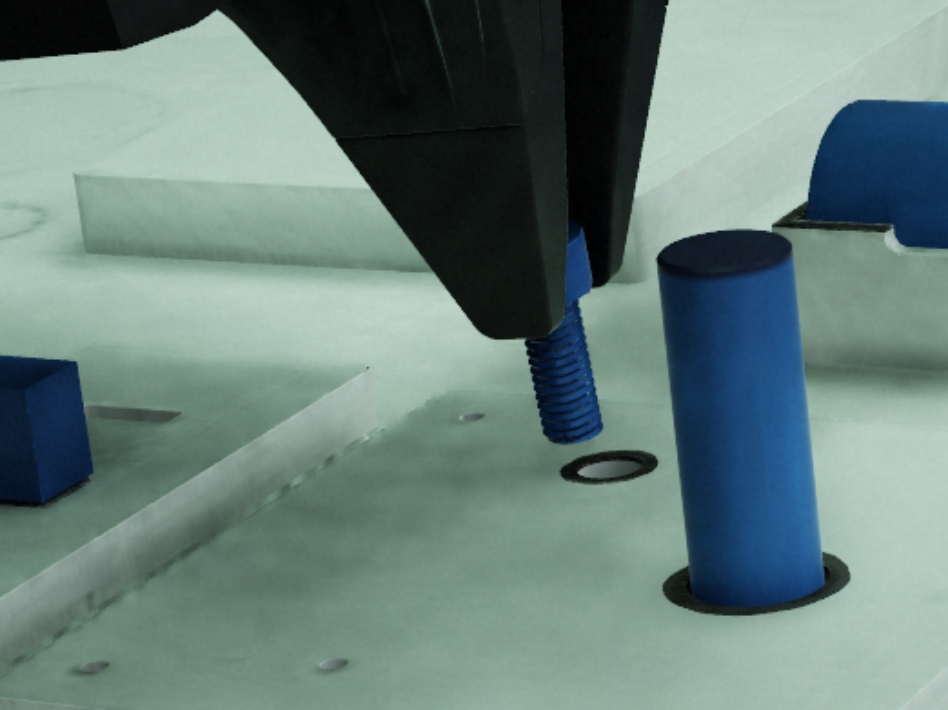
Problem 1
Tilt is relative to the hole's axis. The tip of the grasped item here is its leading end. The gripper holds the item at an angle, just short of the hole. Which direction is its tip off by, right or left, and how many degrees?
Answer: Right, 4 degrees
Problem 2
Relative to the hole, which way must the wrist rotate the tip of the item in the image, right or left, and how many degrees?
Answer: Left, 4 degrees
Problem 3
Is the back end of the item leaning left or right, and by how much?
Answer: Left, 4°
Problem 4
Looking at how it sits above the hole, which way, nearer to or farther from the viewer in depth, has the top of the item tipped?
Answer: Toward the viewer
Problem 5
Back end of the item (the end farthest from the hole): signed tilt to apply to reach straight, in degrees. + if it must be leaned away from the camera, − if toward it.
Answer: 6°
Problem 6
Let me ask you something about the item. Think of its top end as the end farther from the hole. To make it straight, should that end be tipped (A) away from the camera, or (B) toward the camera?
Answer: A
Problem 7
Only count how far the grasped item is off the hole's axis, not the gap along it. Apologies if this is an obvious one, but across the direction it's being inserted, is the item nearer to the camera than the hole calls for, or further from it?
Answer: further
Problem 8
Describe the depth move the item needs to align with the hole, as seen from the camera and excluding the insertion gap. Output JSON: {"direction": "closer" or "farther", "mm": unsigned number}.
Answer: {"direction": "closer", "mm": 2.4}
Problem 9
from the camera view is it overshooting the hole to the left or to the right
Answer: to the left
